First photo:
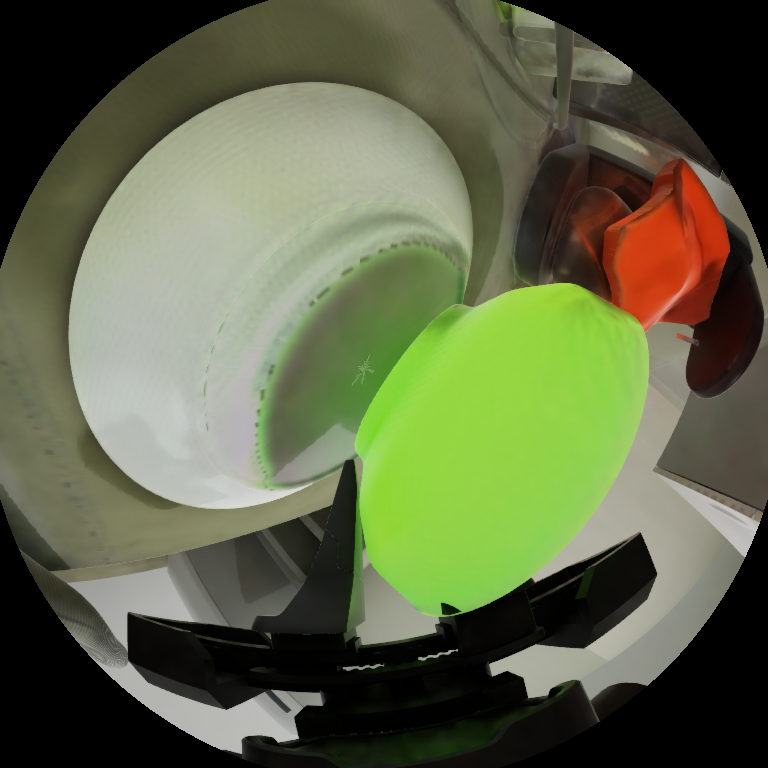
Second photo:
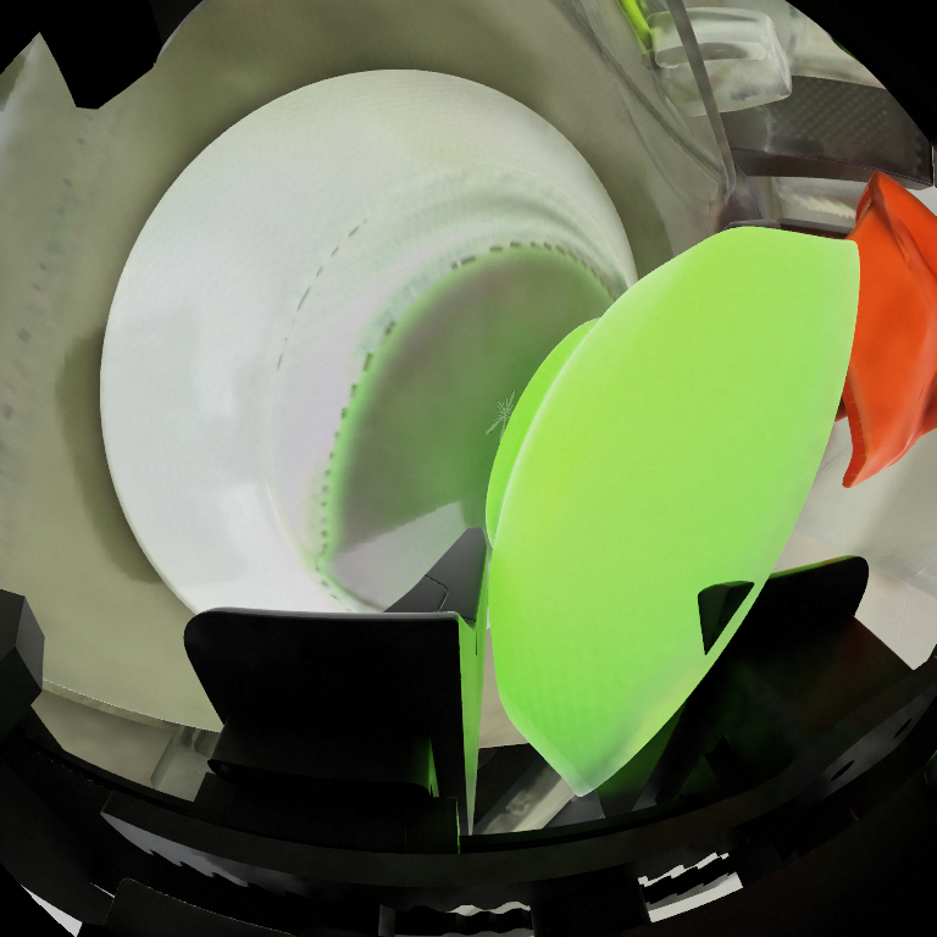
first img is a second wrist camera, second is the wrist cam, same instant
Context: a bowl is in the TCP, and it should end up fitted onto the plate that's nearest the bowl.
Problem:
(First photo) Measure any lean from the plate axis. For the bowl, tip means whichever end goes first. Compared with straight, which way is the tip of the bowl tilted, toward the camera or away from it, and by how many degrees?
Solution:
Toward the camera, 11°
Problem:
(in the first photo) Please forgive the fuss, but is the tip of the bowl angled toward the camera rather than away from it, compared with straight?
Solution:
Yes
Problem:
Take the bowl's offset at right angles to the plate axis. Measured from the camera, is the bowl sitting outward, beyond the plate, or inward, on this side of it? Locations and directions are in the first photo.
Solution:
Outward
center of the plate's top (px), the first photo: (368, 371)
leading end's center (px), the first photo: (413, 381)
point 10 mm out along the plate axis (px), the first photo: (384, 384)
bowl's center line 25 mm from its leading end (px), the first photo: (455, 411)
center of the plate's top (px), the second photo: (512, 416)
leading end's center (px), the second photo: (575, 446)
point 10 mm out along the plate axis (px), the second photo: (535, 424)
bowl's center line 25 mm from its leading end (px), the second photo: (643, 480)
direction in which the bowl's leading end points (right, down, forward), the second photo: [-0.70, -0.42, 0.57]
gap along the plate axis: 12.3 mm
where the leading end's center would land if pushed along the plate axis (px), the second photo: (547, 436)
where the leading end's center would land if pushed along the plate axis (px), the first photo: (394, 367)
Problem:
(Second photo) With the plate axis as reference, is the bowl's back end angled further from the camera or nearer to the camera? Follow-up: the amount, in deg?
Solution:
10° further
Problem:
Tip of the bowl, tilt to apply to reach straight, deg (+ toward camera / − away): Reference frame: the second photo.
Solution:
-10°
